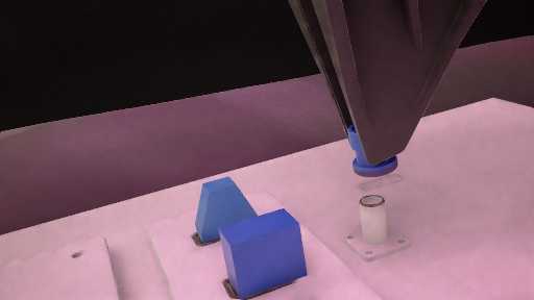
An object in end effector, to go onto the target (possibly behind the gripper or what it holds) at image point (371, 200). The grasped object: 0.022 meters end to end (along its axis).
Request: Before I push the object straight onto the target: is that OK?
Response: No. Tilt the object's upper end 4.1 deg to the right, pivoting on its bottom. Move the object 2 mm to the left and 1 mm nearer to the camera. Then slide it straight on.
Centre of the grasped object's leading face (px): (375, 168)
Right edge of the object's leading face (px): (398, 165)
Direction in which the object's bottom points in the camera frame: [0.22, 0.91, 0.34]
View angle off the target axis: 63.9 deg
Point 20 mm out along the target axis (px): (366, 144)
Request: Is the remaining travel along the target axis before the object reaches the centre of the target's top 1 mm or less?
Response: No
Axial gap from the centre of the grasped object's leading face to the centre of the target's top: 11 mm
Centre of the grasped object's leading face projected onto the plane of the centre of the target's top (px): (378, 198)
